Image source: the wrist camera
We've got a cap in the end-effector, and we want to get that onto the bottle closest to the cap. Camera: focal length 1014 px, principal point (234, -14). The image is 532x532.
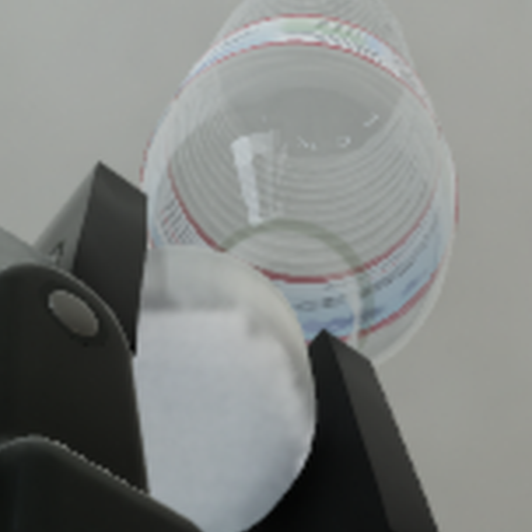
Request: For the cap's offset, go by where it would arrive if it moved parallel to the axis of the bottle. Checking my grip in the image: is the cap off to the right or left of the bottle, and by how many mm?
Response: Left, 11.9 mm
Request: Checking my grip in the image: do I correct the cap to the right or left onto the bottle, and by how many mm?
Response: Right, 11.9 mm
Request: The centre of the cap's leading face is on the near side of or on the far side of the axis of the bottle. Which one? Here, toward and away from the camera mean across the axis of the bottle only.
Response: Near side
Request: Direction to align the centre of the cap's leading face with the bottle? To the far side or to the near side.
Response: Far side
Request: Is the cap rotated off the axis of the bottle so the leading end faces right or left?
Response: Left
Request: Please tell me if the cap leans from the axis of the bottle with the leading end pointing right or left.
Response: Left
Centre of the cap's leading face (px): (176, 368)
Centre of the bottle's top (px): (281, 336)
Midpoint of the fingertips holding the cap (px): (186, 321)
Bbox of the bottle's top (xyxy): [204, 262, 358, 407]
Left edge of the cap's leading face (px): (46, 349)
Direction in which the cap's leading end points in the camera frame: [-0.06, -0.14, 0.99]
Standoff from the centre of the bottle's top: 37.1 mm
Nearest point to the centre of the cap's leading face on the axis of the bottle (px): (262, 498)
